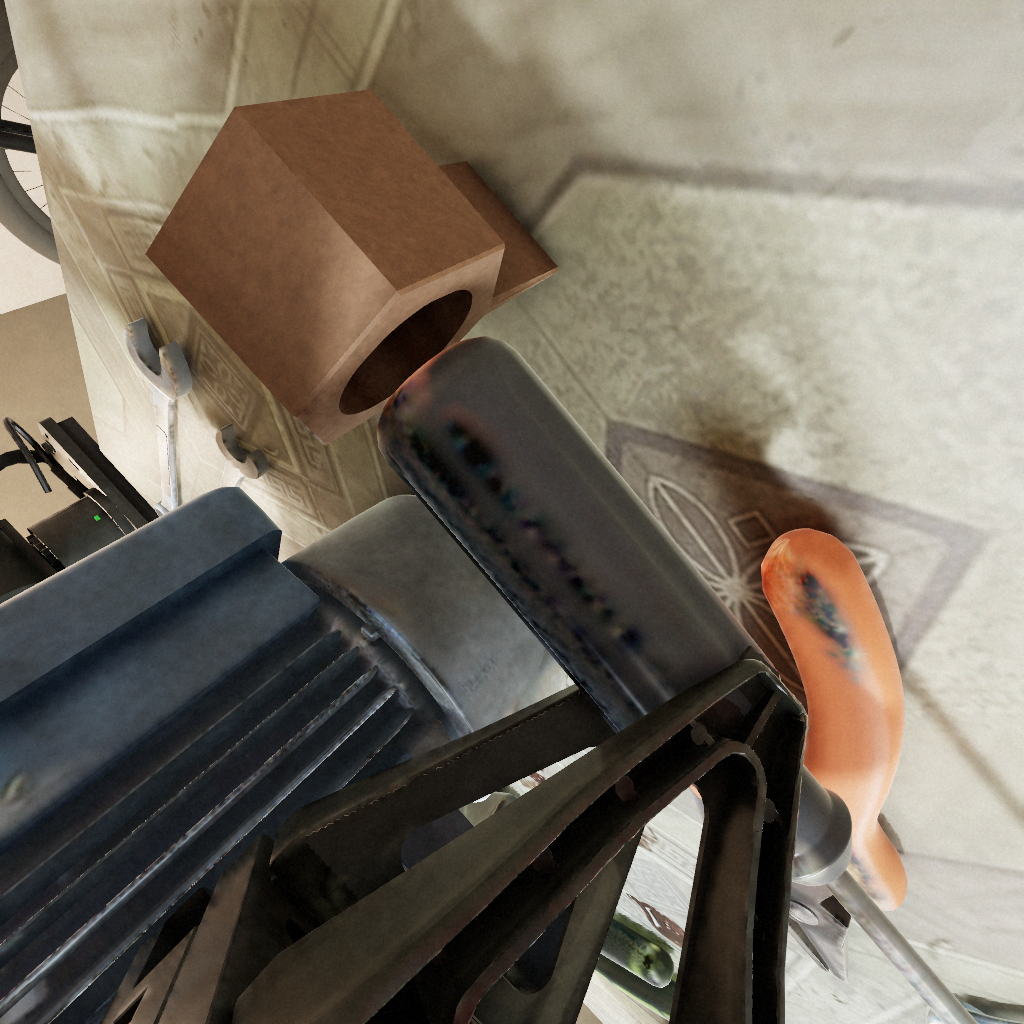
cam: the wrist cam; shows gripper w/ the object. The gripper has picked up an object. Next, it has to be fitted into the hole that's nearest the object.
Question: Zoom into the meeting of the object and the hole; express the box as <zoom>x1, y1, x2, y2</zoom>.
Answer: <zoom>280, 250, 820, 790</zoom>
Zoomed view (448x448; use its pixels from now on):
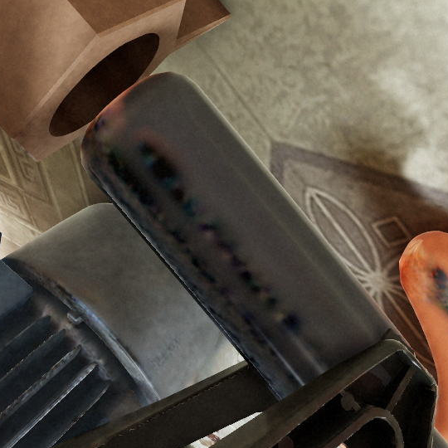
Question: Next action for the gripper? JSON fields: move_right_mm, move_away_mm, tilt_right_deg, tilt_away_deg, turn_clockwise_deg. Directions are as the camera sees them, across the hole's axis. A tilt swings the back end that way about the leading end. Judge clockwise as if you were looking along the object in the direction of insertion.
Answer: {"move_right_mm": 0.1, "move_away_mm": 5.1, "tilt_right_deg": 2, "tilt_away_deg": 0, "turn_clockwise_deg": 0}
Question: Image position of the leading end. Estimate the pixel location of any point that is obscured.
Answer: [121, 105]
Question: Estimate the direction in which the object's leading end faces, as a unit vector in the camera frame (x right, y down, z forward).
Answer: [-0.64, -0.77, -0.05]
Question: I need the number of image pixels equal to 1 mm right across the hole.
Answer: 4.7
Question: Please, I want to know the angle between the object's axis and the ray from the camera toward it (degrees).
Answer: 78°
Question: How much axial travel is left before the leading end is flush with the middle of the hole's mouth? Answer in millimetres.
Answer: 6.1 mm
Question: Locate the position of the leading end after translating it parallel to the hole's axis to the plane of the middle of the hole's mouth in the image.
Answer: [101, 82]
